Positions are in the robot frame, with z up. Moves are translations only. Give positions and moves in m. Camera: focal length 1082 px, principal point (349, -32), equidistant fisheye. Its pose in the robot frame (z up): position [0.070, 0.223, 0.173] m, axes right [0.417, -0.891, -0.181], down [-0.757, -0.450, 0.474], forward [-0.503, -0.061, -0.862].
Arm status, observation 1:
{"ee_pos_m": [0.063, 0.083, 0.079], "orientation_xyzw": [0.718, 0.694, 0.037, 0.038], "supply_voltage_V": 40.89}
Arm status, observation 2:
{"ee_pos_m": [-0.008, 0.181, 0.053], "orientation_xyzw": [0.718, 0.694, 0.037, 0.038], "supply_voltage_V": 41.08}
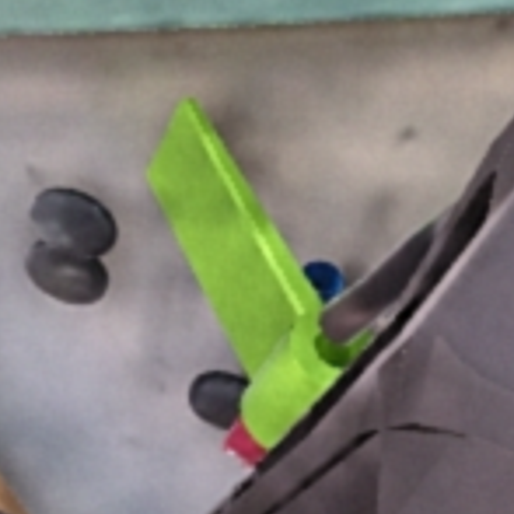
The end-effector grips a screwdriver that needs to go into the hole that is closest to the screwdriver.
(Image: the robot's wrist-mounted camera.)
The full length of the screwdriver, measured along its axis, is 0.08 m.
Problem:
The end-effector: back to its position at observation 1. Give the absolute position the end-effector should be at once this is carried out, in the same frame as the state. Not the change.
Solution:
[0.063, 0.083, 0.079]
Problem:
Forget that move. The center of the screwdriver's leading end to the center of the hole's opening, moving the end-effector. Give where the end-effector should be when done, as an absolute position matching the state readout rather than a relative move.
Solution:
[-0.017, 0.177, 0.050]
